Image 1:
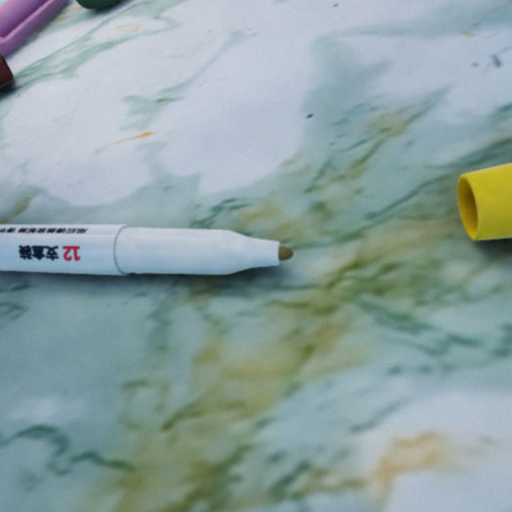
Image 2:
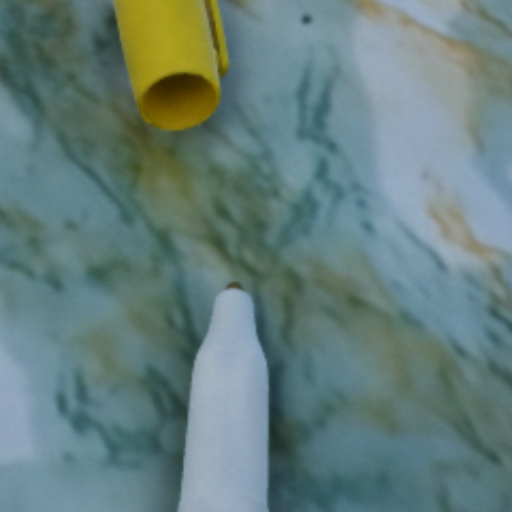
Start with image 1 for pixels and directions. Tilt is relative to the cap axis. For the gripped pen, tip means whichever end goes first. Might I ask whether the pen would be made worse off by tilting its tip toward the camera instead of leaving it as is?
Yes
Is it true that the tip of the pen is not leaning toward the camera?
No
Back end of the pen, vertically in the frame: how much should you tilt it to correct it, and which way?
10°, down
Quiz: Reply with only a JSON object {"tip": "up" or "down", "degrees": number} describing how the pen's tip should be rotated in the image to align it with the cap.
{"tip": "up", "degrees": 10}
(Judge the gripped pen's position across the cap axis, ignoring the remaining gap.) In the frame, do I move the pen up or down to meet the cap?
up
